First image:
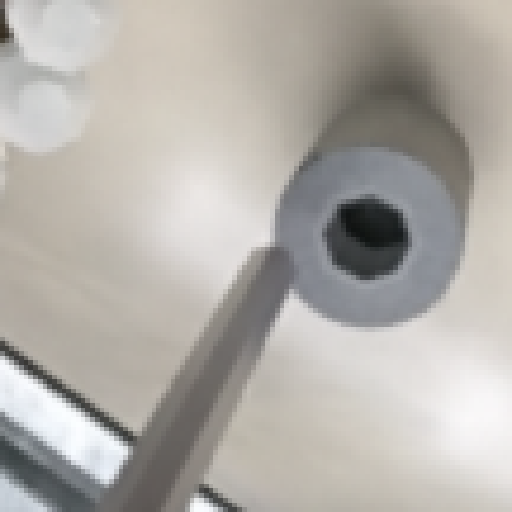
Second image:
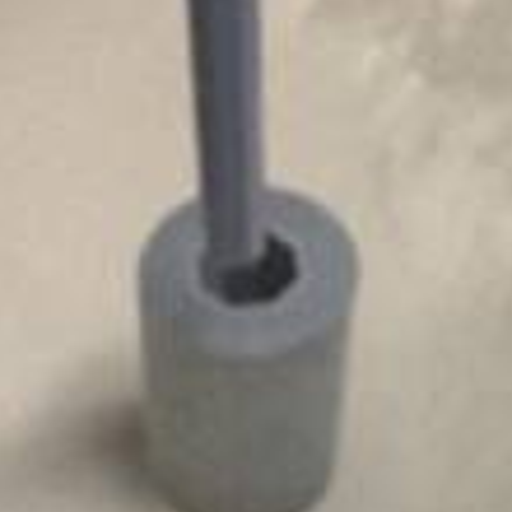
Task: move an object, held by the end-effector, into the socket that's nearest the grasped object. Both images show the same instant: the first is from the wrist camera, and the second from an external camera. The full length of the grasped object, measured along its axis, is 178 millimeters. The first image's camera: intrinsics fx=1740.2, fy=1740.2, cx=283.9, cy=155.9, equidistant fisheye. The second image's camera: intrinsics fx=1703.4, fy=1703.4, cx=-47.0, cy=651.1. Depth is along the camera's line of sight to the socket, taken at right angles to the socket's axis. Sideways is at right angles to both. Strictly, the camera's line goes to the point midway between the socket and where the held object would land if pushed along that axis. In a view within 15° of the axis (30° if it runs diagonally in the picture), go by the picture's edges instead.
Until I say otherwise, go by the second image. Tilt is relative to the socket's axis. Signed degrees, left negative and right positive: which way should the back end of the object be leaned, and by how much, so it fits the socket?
+3°

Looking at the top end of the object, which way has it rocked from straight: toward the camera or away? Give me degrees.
Away from the camera, 3°

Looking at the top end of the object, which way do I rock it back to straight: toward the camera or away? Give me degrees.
Toward the camera, 3°

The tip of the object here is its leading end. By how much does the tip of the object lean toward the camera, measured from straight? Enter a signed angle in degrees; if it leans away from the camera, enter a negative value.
3°

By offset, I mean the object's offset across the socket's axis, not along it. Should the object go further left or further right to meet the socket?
right

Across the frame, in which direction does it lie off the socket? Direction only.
left

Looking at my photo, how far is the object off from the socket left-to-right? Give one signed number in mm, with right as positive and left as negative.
-1.6 mm

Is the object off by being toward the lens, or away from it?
Toward the lens, 11.1 mm.

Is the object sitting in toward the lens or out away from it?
in

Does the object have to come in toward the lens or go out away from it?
out
